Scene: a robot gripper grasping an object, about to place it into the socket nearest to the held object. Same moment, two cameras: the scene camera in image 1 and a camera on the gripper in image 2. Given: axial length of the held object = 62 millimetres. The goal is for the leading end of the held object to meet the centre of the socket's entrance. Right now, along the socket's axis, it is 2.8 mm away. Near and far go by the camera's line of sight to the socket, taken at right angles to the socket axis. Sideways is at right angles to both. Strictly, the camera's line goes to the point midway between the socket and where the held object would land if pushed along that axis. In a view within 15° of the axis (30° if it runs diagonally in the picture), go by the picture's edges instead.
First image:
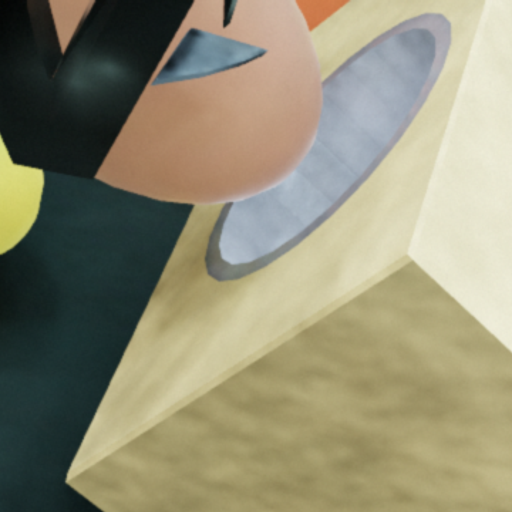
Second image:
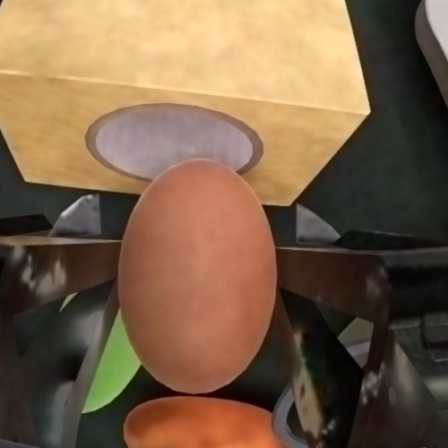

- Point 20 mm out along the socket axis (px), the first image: [218, 43]
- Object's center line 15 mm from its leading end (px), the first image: [211, 91]

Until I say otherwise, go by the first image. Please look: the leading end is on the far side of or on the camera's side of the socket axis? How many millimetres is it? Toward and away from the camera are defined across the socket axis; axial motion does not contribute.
Camera's side, 6.8 mm

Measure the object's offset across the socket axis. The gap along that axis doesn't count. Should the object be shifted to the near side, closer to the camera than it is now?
No

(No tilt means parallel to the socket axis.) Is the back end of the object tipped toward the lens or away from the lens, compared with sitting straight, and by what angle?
Away from the lens, 2°

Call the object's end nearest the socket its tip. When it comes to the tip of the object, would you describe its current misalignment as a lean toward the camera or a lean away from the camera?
Toward

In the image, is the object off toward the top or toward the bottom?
Bottom
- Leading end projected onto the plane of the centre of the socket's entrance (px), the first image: [314, 176]
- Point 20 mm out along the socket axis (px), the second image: [169, 218]
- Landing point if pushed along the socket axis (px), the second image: [202, 153]
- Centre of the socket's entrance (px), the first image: [325, 143]
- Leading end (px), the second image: [202, 162]
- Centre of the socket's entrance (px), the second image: [173, 151]
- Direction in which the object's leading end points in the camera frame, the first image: [0.73, 0.59, 0.34]
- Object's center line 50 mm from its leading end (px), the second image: [196, 347]
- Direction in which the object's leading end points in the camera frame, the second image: [0.02, -0.90, 0.44]
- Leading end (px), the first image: [299, 162]
